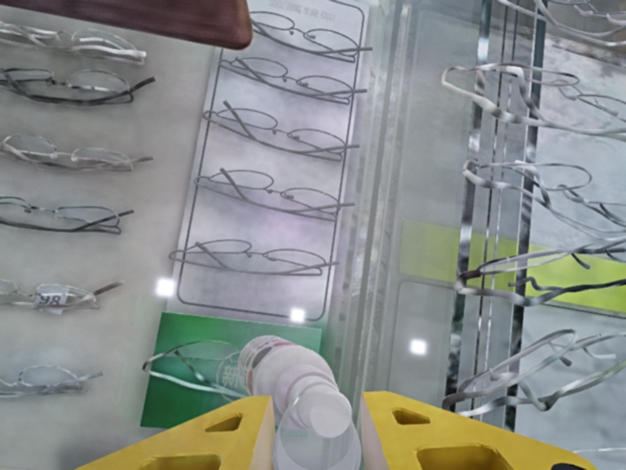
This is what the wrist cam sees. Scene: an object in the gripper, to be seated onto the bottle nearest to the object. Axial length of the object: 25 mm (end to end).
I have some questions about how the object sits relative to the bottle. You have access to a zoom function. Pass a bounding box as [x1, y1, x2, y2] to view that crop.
[170, 250, 390, 470]
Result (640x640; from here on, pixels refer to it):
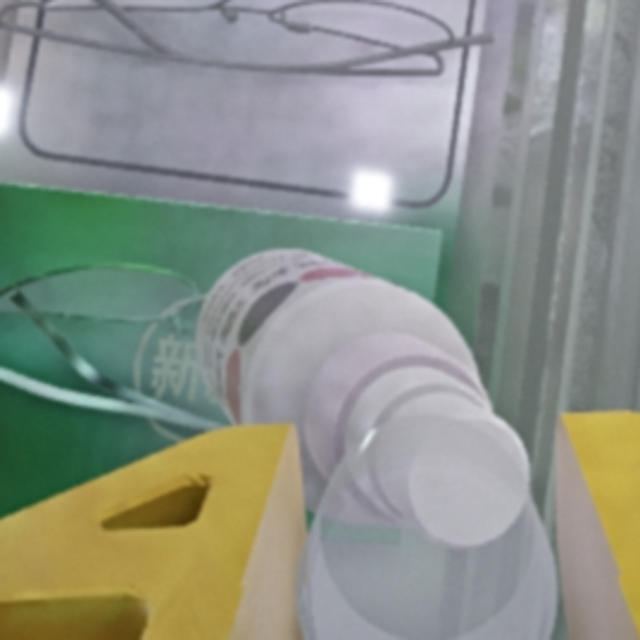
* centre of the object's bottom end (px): (427, 526)
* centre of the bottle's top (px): (468, 481)
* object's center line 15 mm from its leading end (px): (427, 562)
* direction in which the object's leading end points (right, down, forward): [0.01, 0.22, 0.98]
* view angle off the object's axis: 8.7°
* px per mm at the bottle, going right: 10.4
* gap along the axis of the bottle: 0.024 m
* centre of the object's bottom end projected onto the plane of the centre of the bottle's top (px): (366, 464)
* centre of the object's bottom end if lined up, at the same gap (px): (548, 545)
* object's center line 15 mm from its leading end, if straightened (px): (480, 580)

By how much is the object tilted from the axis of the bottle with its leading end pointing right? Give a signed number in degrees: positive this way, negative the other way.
13.7

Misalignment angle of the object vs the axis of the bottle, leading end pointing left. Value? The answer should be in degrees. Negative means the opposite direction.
-13.7

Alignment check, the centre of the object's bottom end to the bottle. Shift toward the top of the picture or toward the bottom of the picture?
down

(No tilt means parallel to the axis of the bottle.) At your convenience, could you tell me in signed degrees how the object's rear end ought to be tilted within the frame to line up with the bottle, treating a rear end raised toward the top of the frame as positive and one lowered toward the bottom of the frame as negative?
-4.7°
